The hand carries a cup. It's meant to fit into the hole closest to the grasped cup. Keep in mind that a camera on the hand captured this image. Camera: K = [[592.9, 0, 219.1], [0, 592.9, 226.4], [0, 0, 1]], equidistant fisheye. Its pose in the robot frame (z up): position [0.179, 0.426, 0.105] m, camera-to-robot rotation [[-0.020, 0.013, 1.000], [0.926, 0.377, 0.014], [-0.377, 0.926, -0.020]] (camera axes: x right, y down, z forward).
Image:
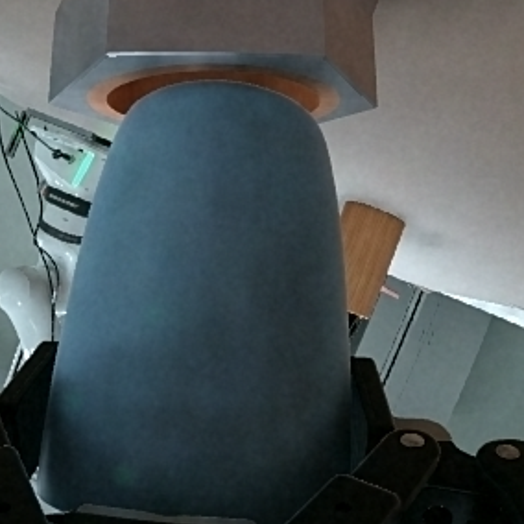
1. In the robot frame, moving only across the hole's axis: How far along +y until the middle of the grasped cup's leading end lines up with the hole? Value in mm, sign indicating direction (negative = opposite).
-2.6

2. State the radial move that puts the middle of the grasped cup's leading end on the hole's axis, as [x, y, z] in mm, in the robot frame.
[12.2, -2.6, 1.6]

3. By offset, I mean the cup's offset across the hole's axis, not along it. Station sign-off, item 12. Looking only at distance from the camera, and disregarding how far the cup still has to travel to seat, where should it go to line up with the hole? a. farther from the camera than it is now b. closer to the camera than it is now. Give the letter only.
a

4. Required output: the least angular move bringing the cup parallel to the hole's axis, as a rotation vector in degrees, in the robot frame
[-4, 11, -5]

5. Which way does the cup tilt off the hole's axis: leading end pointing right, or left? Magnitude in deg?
4° right

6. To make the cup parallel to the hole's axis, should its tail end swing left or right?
Right

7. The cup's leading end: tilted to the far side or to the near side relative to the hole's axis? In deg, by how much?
13° to the far side

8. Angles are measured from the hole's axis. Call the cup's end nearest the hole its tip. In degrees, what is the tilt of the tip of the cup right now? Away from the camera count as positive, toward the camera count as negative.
+13°
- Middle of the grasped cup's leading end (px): (224, 117)
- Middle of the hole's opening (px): (213, 103)
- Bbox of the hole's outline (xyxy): [107, 70, 320, 127]
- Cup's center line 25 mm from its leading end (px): (217, 200)
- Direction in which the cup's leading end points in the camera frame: [0.08, -0.96, 0.27]
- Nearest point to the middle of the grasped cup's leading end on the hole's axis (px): (213, 127)
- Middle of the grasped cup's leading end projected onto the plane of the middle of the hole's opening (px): (224, 93)
